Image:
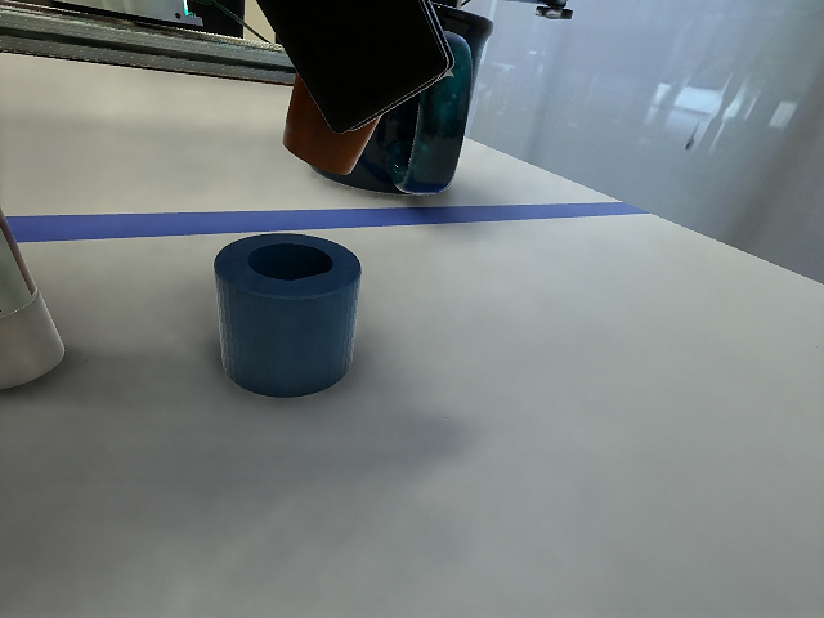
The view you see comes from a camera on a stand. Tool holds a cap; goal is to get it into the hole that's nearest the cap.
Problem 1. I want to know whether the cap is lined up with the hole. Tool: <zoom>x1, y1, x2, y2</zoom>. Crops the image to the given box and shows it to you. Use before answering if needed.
<zoom>150, 110, 430, 390</zoom>
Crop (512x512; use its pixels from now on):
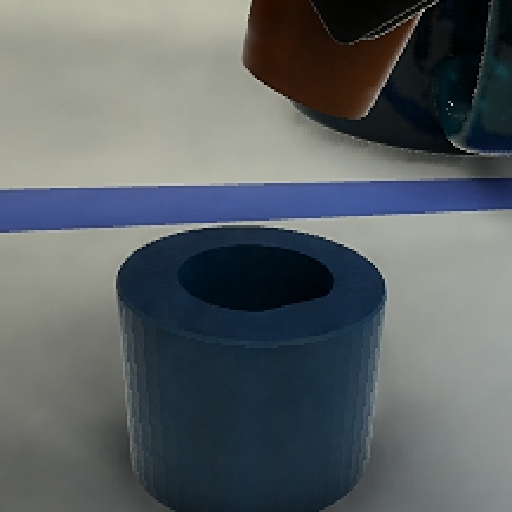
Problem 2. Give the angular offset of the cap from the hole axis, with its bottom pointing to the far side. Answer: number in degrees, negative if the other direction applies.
5
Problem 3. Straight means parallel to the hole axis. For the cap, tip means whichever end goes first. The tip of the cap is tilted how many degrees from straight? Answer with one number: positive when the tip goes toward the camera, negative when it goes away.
-5°
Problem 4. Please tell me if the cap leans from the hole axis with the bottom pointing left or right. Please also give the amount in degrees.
17° left
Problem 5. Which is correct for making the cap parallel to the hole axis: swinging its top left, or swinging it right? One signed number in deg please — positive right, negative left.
-17
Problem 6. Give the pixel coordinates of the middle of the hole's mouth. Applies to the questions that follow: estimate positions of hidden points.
(257, 275)
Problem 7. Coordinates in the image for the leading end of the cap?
(306, 84)
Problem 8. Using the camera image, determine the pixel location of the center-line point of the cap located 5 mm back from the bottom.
(321, 42)
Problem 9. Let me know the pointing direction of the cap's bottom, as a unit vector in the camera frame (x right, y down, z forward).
[-0.45, 0.75, 0.48]
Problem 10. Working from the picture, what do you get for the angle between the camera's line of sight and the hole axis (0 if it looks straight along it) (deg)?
64
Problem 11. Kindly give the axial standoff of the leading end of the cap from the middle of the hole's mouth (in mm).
24
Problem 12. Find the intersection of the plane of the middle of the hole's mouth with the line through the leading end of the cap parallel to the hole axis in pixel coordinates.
(297, 279)
